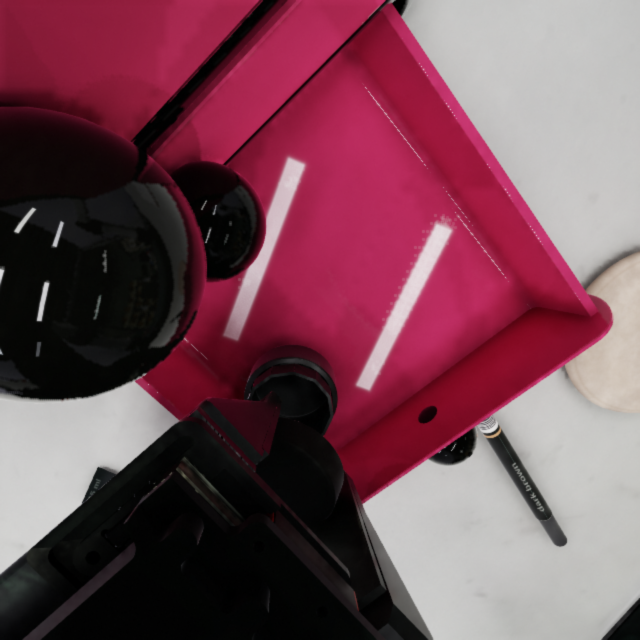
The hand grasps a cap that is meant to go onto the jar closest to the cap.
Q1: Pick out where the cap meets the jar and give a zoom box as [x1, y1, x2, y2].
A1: [190, 280, 440, 530]
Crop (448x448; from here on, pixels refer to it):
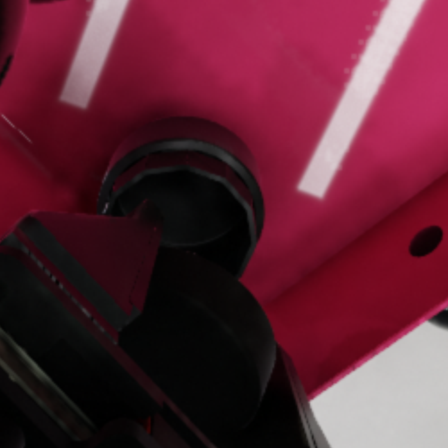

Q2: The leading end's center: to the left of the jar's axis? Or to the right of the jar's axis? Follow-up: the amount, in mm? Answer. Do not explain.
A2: right, 3.4 mm

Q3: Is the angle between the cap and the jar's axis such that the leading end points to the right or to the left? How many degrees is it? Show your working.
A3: Leading end at (182, 324)
10 mm back along its center line: (165, 356)
If it were straight, that would be at (180, 353)
The difference has a component of 14.3 px to the left
At about 4.36 px/mm, that's 14.3 / 4.36 = 3.3 mm
Its rear end leans asin(3.3 / 10) = 19° that way, so its leading end points to the right
So: right, 19°

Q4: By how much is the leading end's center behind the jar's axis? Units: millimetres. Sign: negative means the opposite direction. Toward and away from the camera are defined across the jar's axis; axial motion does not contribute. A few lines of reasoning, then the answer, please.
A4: Leading end at (182, 324), jar at (178, 236)
Gap along the axis ≈ 18.2 mm
Pushed straight on, it lands at (186, 280)
Its miss has a component of 42.8 px away from the viewer
Scale that way ≈ 3.27 px/mm
Offset = 42.8 / 3.27 = 13.1 mm
So: +13.1

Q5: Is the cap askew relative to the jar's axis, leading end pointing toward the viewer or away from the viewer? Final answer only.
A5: toward

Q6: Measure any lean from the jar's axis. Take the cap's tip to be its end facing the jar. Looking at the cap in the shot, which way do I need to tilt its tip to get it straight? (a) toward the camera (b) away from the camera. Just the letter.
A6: b
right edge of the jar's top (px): (256, 243)
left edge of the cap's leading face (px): (96, 292)
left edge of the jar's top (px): (98, 228)
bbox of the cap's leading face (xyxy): [96, 244, 276, 398]
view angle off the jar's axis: 32°
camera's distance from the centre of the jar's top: 18.5 cm
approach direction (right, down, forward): [-0.01, -0.31, 0.95]
